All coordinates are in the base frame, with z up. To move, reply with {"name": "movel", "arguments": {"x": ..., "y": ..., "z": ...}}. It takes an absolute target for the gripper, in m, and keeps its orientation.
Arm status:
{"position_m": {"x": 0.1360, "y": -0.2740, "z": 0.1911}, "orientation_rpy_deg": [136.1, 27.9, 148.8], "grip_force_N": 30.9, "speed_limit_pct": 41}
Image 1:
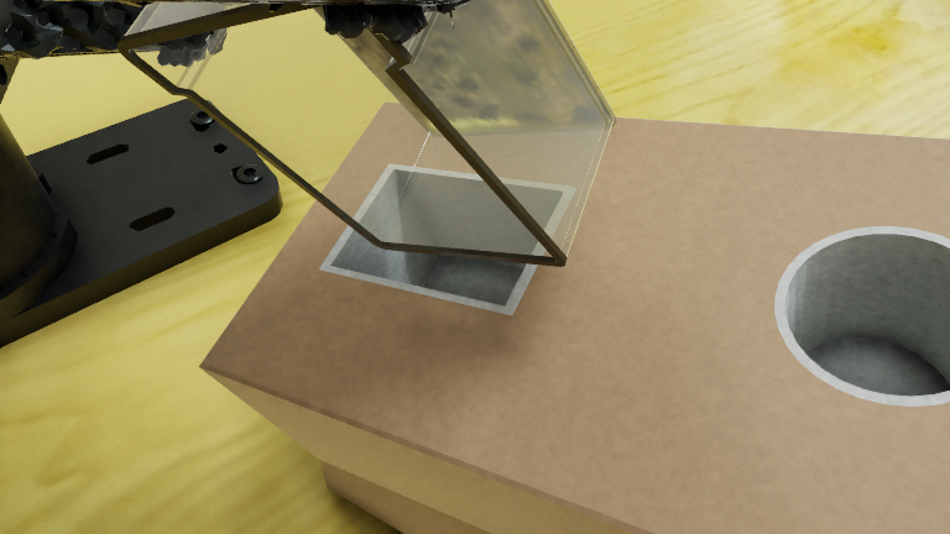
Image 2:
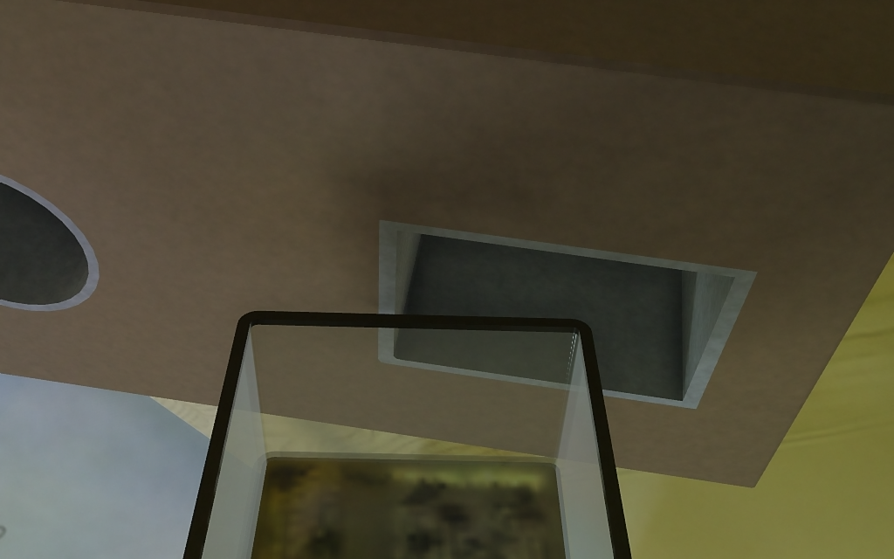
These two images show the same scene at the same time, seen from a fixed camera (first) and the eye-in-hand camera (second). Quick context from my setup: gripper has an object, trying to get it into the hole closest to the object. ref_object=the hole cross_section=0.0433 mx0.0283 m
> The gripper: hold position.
{"name": "movel", "arguments": {"x": 0.1360, "y": -0.2740, "z": 0.1911}}
